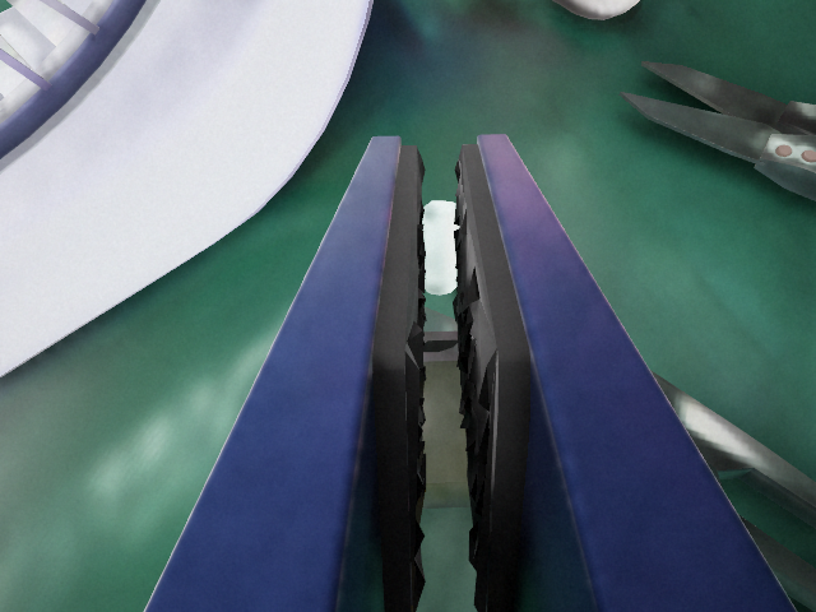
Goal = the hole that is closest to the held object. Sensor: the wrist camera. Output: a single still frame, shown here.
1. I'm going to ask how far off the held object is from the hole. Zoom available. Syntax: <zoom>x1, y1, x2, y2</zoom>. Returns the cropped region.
<zoom>270, 180, 520, 430</zoom>
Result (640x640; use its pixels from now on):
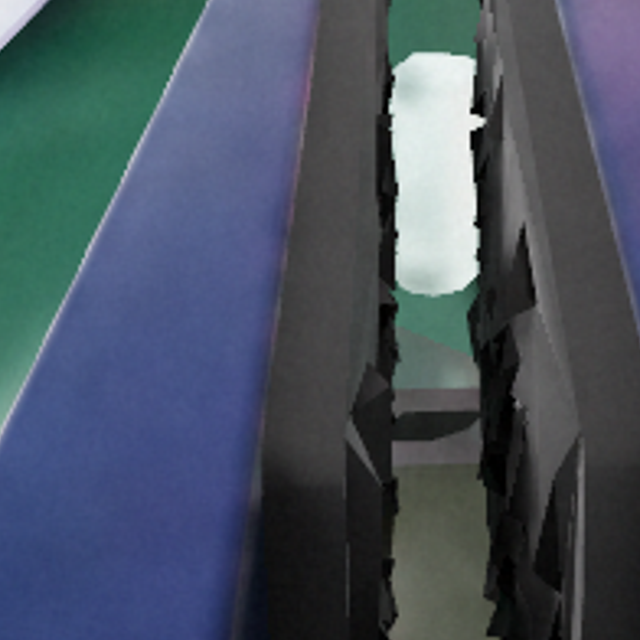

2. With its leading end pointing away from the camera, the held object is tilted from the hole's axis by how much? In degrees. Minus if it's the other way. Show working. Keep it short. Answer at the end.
Leading end at (439, 288)
10 mm back along its center line: (439, 114)
If it were straight, that would be at (438, 113)
The difference has a component of 1.1 px towards the camera
At about 6.75 px/mm, that's 1.1 / 6.75 = 0.2 mm
Its tail end leans asin(0.2 / 10) = 1° that way, so its leading end points away from the camera
Final answer: 1

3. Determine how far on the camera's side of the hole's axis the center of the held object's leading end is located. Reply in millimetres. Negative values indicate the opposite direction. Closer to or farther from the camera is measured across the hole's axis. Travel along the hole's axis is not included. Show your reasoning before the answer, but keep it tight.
Leading end at (439, 288), hole at (436, 425)
Gap along the axis ≈ 9.6 mm
Pushed straight in, it lands at (439, 441)
Its miss has a component of 15.9 px towards the camera
Scale that way ≈ 8.96 px/mm
Offset = 15.9 / 8.96 = 1.8 mm
Final answer: 1.8

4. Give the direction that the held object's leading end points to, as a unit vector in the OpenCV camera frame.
[0.02, 0.88, 0.47]

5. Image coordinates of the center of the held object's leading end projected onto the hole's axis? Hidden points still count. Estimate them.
(435, 274)
